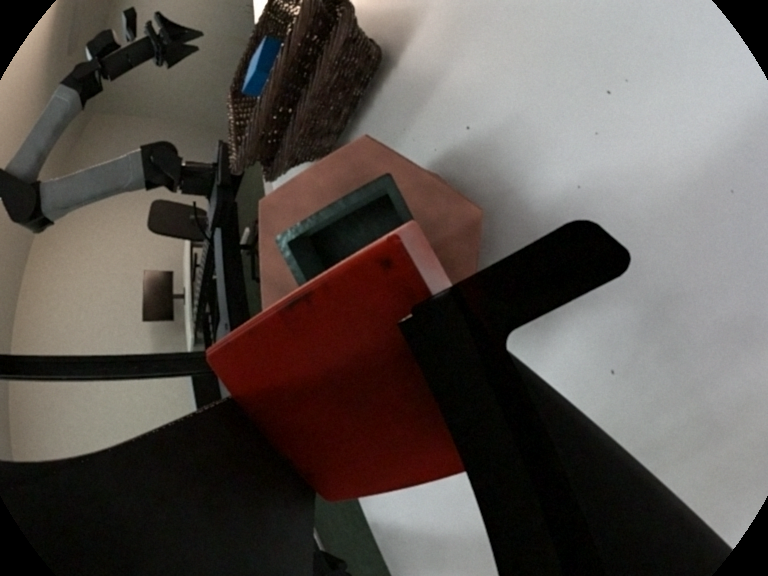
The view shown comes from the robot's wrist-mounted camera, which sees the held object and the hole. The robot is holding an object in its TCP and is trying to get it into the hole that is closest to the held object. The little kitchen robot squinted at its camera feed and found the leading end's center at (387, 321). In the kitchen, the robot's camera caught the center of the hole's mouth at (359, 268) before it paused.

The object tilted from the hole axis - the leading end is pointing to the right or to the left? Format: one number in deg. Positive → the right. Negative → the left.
0

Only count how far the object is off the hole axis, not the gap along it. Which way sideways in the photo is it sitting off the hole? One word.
right

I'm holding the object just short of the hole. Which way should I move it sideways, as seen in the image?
Left.

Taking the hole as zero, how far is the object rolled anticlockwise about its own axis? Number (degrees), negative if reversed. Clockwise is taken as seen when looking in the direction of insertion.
4

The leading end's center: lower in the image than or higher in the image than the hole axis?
lower

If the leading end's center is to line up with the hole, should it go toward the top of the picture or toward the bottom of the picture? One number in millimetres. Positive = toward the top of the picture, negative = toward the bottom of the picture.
12.0

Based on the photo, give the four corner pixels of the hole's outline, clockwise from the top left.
(286, 242), (384, 187), (438, 296), (338, 339)

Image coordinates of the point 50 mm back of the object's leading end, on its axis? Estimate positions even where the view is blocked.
(349, 415)

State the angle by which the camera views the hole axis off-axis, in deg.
18°

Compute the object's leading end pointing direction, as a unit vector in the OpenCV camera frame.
[0.16, -0.26, 0.95]

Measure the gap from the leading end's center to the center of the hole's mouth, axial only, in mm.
29.0 mm

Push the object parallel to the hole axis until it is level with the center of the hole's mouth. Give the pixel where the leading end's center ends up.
(396, 296)

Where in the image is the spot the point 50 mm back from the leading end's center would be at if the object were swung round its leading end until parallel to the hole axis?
(350, 415)

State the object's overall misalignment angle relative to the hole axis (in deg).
0°
